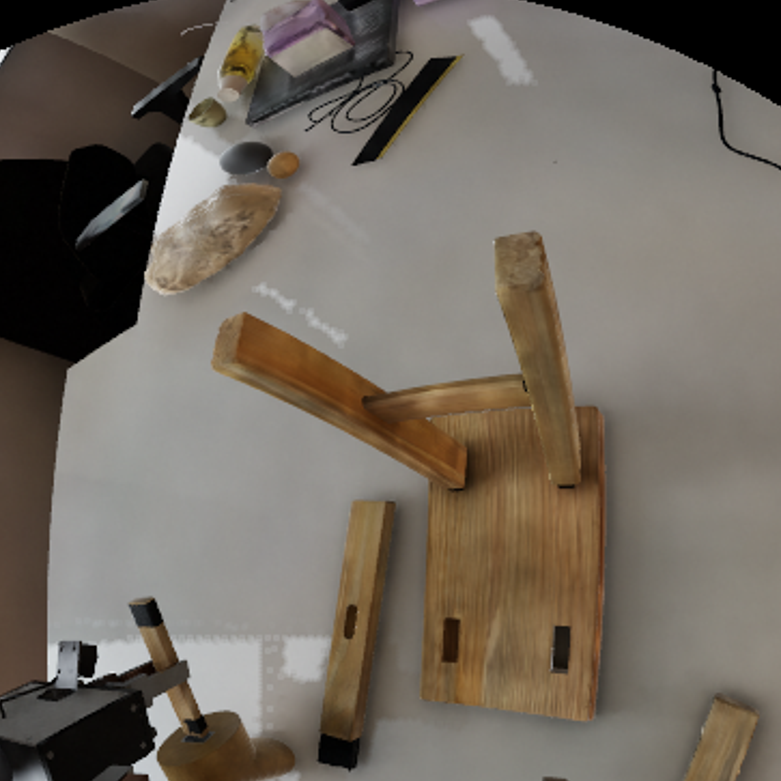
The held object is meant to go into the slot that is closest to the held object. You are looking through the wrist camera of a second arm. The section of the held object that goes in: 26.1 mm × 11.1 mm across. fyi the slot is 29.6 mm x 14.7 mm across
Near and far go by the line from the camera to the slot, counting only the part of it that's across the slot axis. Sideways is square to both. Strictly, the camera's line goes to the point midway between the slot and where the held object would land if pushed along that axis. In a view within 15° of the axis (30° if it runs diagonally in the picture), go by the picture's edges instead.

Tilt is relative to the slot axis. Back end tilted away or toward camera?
toward
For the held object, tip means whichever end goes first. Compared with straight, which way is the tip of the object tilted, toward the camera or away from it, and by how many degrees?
Away from the camera, 8°
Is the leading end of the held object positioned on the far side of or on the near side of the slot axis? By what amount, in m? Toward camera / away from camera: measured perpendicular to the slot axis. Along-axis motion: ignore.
Hard to tell from this view: probably between 0.0160 m to the near side and 0.0040 m to the far side. I'd look again from closer, or from another side.
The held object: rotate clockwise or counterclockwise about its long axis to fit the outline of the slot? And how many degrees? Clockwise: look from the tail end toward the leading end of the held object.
Hard to tell from this view: probably between 31° clockwise and 4° counterclockwise. I'd look again from closer, or from another side.
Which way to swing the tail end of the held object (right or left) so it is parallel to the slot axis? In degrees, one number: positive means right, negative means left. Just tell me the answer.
-3
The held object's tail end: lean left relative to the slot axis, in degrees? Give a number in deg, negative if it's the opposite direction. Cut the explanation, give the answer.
-3
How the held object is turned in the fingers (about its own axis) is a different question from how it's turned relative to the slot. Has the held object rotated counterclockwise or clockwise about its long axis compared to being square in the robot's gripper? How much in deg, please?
Unclear from this view: somewhere between 33° clockwise and 3° counterclockwise. I'd look again from closer, or from another side.
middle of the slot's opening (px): [197, 737]
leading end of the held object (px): [196, 733]
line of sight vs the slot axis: 66°
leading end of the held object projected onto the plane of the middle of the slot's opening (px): [198, 736]
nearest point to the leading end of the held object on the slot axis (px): [195, 734]
